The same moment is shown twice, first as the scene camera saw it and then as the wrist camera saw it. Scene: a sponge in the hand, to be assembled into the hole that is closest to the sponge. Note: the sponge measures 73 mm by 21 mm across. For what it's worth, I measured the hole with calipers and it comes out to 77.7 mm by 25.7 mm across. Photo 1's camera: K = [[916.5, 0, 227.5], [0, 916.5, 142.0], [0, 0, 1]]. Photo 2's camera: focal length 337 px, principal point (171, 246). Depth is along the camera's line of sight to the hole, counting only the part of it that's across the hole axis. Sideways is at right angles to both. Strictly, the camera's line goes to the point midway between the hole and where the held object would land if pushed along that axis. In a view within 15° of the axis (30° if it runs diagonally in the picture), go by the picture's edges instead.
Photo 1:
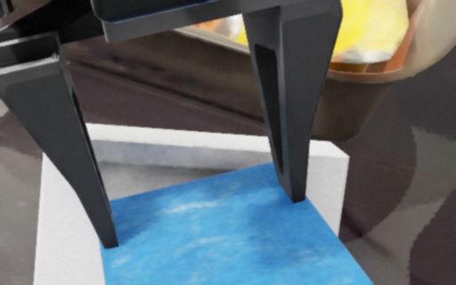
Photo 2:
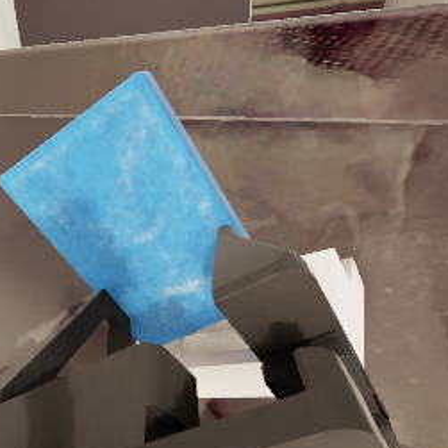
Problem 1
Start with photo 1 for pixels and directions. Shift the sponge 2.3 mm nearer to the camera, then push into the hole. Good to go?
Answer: Not yet. That move goes the wrong way. Swing the sponge's tail end 5 deg nearer to the camera, pivoting on its leading end. Twist it 18 deg clockwise, as seen from its tail end. Shift the sponge 2.3 mm further from the camera. Then slide it straight in.
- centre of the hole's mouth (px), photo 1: (190, 197)
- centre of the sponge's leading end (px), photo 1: (192, 204)
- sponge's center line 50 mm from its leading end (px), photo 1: (216, 259)
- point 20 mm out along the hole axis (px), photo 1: (198, 212)
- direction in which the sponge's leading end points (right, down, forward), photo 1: [-0.19, -0.30, 0.93]
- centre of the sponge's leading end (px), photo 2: (208, 314)
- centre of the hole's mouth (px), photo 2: (221, 330)
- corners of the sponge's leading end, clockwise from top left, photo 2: (152, 326), (271, 273), (279, 298), (147, 353)
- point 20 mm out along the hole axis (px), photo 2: (202, 306)
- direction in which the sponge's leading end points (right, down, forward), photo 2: [0.54, 0.76, 0.36]
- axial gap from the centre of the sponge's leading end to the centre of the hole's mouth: 15.7 mm
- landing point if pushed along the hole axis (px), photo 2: (223, 332)
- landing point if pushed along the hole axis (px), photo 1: (187, 193)
